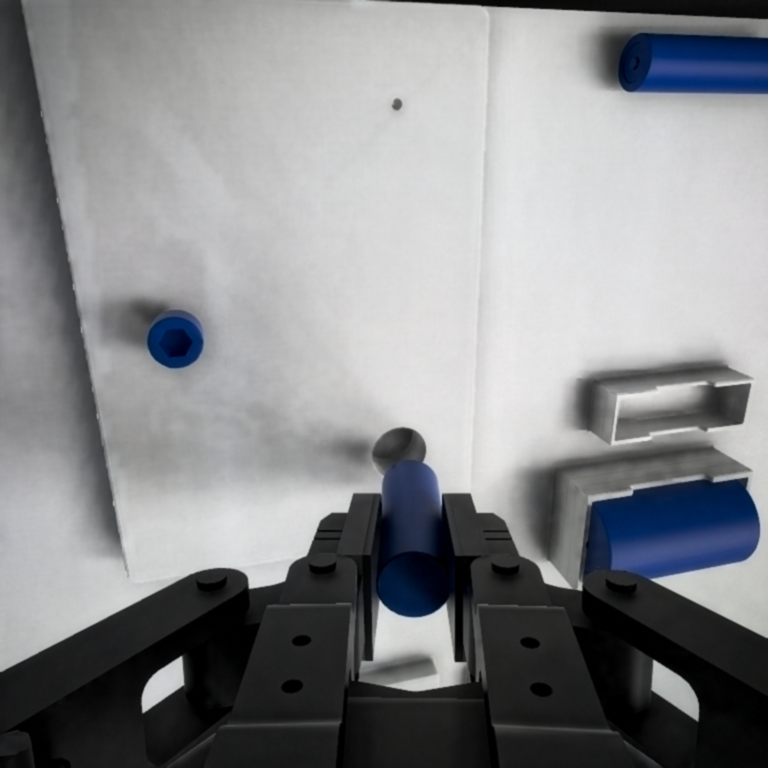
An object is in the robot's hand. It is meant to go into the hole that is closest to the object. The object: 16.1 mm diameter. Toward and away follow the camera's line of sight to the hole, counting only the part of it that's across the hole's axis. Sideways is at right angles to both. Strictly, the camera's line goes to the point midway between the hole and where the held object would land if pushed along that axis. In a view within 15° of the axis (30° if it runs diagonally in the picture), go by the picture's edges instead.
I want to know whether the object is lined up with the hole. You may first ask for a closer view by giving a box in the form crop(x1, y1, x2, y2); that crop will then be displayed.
crop(370, 410, 610, 650)
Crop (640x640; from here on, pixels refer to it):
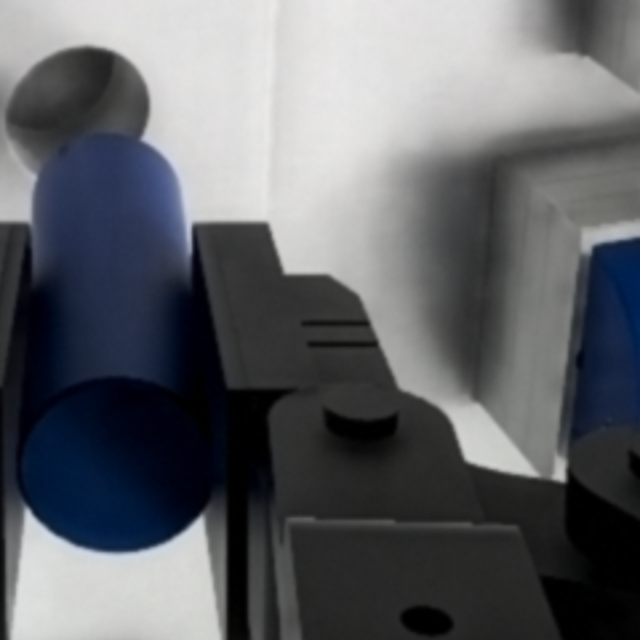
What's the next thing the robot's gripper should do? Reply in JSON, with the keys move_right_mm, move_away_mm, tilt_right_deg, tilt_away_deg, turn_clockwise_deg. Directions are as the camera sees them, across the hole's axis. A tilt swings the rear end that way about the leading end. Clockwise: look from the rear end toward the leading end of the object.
{"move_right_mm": 2.1, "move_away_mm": -3.7, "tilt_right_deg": 12, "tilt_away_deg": 11, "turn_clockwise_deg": 0}
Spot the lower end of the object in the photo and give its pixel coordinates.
(107, 200)
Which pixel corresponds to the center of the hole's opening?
(77, 115)
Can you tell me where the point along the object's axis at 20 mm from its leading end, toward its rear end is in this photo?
(110, 291)
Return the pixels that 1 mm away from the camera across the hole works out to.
7.6
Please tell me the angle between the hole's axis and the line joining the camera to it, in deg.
31 degrees
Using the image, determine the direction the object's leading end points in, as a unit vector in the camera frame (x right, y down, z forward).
[0.03, -0.28, 0.96]
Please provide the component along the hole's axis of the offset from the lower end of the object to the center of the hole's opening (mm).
12.1 mm
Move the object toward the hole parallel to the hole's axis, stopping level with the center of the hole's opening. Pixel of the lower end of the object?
(76, 149)
